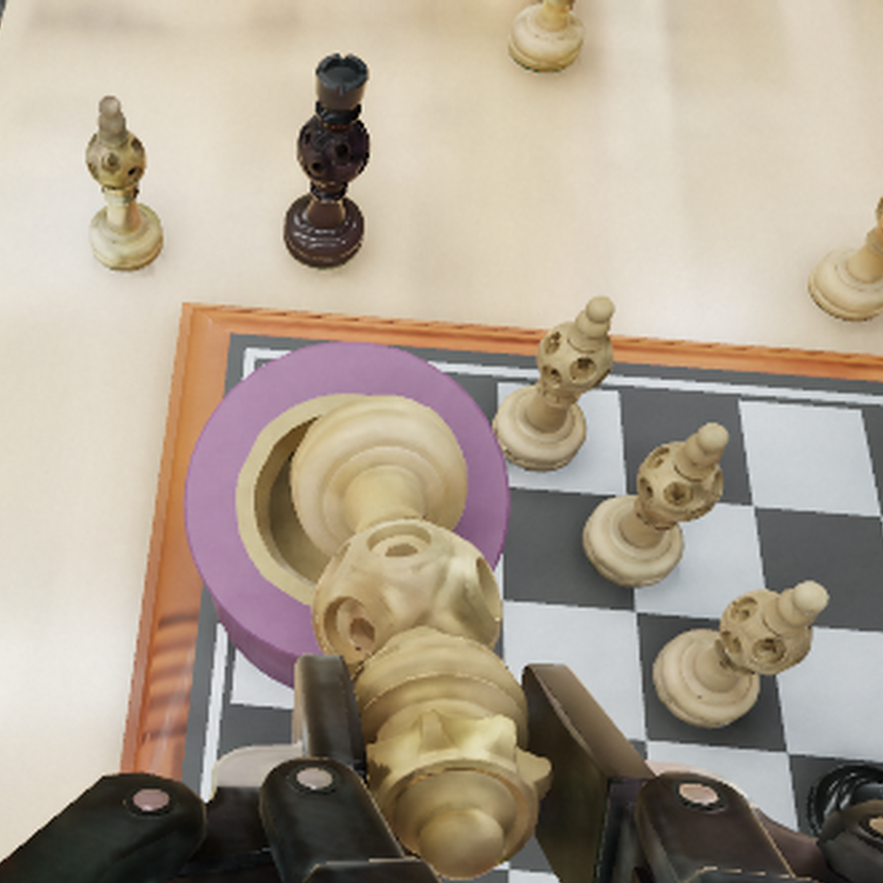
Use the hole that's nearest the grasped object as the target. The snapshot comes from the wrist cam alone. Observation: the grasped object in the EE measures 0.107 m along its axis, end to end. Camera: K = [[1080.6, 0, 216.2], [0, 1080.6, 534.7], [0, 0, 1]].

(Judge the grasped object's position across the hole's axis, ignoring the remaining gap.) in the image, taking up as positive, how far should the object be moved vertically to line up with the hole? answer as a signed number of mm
-4 mm
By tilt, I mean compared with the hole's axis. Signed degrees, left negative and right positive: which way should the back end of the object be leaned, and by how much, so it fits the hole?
-9°
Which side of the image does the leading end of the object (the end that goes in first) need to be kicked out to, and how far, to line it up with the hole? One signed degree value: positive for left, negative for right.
-9°
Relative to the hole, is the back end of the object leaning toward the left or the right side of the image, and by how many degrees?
Toward the right side, 9 degrees
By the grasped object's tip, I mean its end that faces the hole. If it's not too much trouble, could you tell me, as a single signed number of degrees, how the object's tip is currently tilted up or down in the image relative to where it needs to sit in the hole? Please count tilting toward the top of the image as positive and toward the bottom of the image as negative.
+32°
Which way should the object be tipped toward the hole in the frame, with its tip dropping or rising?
dropping
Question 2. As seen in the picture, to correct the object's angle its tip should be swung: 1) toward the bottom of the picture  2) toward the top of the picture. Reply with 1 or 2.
1
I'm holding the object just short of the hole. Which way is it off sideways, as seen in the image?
Right.
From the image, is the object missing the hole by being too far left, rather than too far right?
No
